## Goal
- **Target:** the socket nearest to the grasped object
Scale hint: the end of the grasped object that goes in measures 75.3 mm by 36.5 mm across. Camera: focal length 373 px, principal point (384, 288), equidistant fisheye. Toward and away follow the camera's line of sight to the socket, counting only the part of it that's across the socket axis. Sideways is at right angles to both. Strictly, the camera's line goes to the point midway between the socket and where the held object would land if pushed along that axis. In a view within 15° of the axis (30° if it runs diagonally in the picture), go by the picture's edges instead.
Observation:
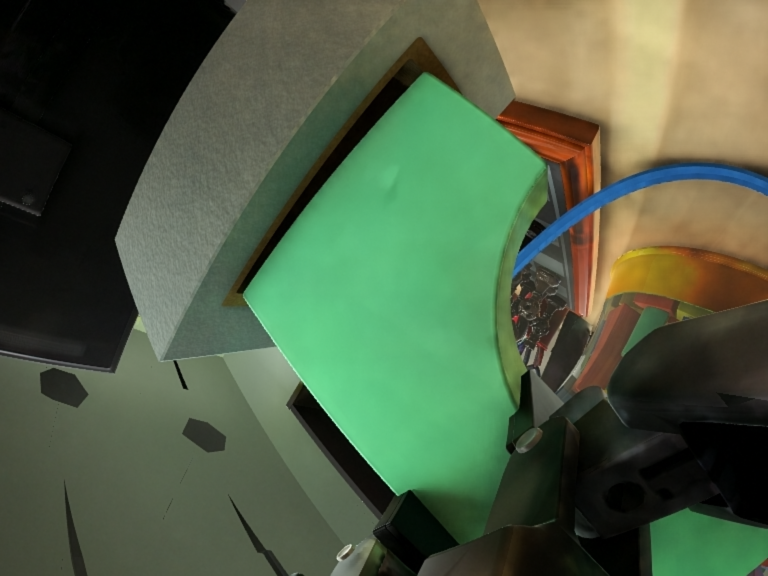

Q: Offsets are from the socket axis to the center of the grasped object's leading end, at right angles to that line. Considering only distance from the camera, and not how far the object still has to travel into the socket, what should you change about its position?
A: Move it farther from the camera
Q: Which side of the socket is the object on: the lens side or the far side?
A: the lens side
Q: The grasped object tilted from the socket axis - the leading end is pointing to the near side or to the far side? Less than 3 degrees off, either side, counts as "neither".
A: near side
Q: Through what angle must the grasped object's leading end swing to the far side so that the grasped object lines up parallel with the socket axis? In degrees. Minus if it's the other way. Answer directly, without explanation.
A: +4.5
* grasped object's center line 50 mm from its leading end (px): (482, 334)
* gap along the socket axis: 2 mm
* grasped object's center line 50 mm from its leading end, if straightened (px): (482, 332)
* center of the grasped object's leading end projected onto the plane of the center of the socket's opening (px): (350, 195)
